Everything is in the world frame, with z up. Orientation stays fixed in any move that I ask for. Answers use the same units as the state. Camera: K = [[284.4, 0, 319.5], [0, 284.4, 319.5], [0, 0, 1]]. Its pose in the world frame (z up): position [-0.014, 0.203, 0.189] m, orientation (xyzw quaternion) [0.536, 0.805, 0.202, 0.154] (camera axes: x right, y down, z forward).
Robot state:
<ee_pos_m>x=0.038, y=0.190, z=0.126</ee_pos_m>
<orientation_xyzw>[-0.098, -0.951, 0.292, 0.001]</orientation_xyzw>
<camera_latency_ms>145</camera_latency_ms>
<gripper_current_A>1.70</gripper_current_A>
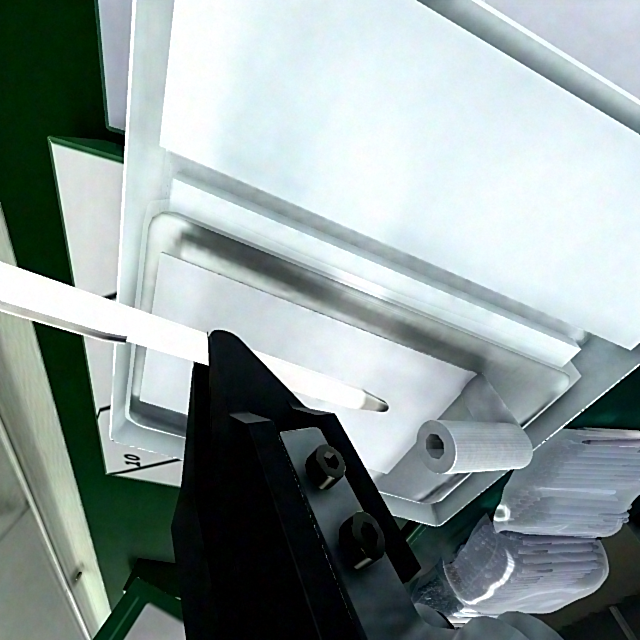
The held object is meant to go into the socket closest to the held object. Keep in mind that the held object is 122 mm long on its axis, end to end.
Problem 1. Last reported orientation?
[-0.098, -0.951, 0.292, 0.001]
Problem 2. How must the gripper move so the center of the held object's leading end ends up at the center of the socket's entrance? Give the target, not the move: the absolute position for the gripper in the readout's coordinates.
x=0.049, y=0.218, z=0.126
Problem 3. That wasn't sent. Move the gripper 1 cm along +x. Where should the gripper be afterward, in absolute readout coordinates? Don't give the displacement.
x=0.048, y=0.190, z=0.126
